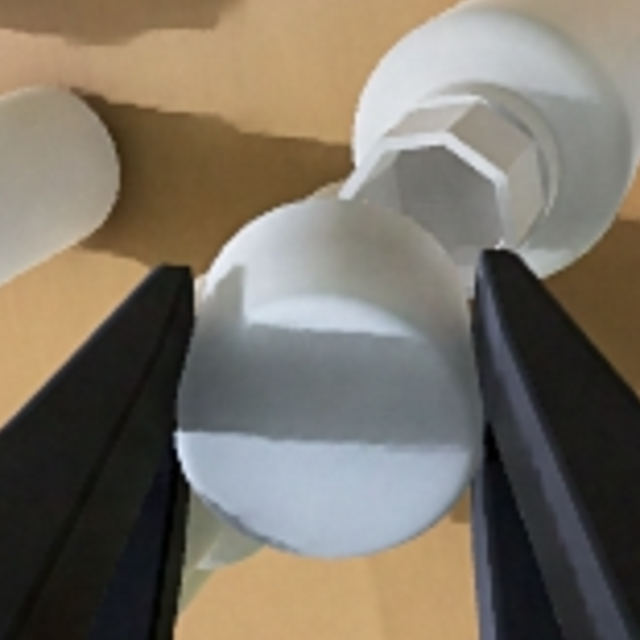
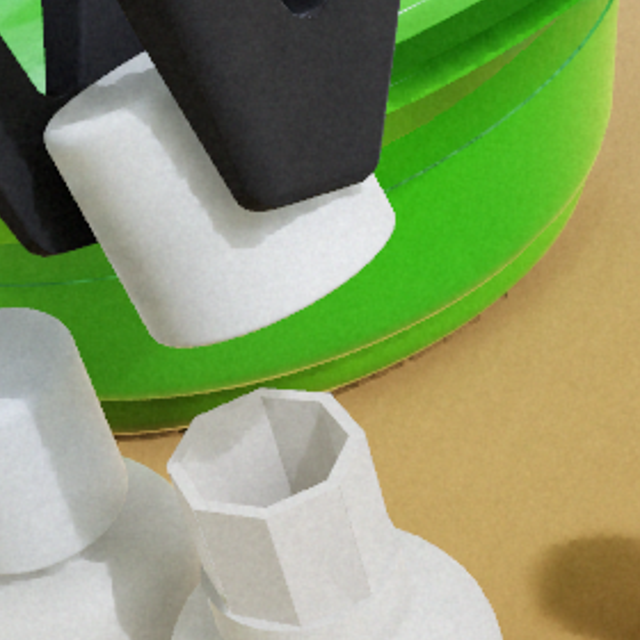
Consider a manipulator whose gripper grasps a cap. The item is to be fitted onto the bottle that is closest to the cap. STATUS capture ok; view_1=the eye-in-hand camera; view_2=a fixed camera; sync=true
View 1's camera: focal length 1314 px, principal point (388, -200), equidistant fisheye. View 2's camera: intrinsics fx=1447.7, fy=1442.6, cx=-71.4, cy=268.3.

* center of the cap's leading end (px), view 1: (334, 319)
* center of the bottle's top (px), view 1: (427, 219)
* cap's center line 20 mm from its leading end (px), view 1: (329, 423)
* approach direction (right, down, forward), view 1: [0.29, 0.01, 0.96]
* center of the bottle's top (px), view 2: (262, 449)
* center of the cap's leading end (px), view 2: (270, 275)
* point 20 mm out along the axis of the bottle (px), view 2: (211, 293)
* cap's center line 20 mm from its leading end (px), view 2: (170, 93)
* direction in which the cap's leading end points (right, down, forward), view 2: [0.51, 0.84, 0.20]
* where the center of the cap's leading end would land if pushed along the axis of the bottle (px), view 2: (316, 429)
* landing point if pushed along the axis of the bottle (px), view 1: (394, 255)
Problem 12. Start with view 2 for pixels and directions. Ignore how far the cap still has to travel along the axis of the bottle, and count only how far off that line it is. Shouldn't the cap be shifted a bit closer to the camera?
Yes
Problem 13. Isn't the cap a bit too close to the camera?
No
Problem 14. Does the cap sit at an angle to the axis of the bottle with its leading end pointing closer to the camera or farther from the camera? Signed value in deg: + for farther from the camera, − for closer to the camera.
-15
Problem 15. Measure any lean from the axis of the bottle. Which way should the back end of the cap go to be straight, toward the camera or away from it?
Toward the camera, by 15°.
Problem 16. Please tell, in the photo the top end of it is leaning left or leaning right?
left
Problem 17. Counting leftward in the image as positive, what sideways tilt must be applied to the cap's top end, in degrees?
-11°
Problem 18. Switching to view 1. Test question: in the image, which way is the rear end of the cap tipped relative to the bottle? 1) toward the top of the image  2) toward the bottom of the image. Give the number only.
2
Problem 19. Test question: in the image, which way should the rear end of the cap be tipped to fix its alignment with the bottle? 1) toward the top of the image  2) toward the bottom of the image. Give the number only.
1
